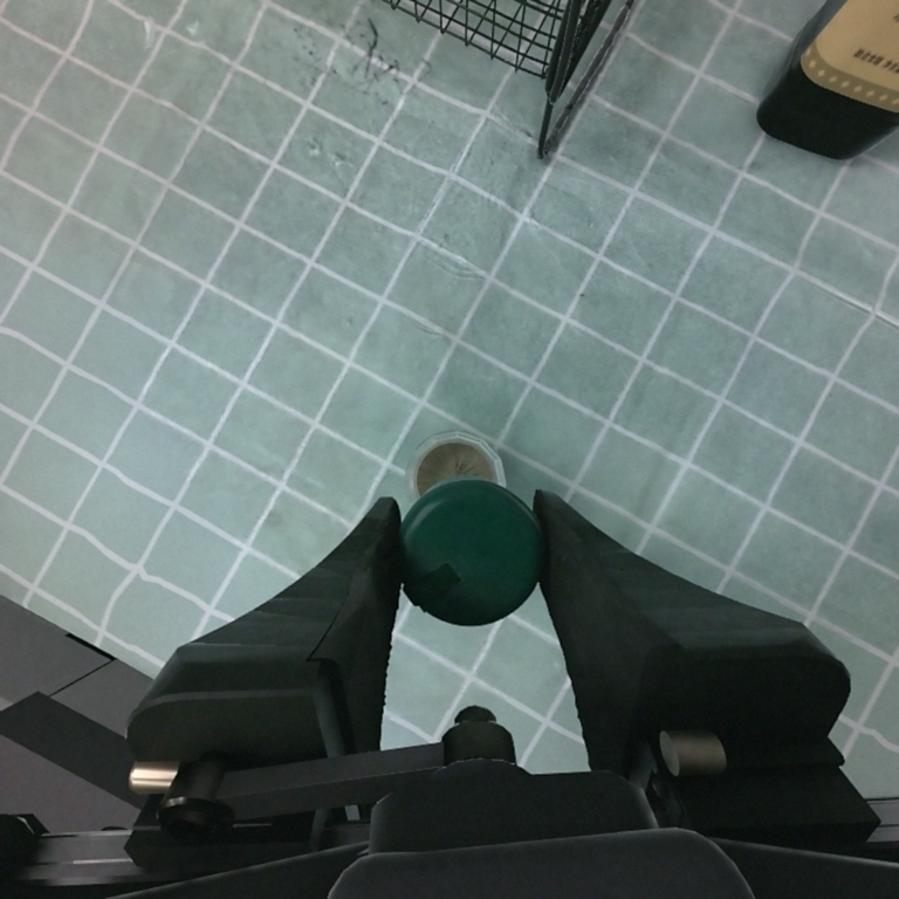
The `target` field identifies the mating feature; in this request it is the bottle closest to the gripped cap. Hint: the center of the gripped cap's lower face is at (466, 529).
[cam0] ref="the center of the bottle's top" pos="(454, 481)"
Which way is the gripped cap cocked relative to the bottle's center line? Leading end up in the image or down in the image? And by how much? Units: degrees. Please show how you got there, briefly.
Leading end at (466, 529)
20 mm back along its center line: (467, 554)
If it were straight, that would be at (467, 543)
The difference has a component of 11.2 px down in the image
At about 4.08 px/mm, that's 11.2 / 4.08 = 2.7 mm
Its tail end leans asin(2.7 / 20) = 8° that way, so its leading end points up in the image
Answer: Up, 8°
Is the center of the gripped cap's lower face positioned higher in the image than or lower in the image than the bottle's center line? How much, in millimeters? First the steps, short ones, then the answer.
Leading end at (466, 529), bottle at (454, 481)
Gap along the axis ≈ 3.1 mm
Pushed straight on, it lands at (466, 528)
Its miss has a component of 46.3 px down in the image
Scale that way ≈ 3.3 px/mm
Offset = 46.3 / 3.3 = 14.0 mm
Answer: Lower, 14.0 mm
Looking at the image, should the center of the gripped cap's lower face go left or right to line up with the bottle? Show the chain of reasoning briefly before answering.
Leading end at (466, 529), bottle at (454, 481)
Gap along the axis ≈ 3.1 mm
Pushed straight on, it lands at (466, 528)
Its miss has a component of 12.0 px right
Scale that way ≈ 3.28 px/mm
Offset = 12.0 / 3.28 = 3.7 mm
Answer: Left
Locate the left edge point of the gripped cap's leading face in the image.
(410, 529)
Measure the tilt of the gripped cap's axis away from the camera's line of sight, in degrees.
17°
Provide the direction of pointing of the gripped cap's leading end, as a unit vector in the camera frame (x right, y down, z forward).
[0.02, -0.11, 0.99]
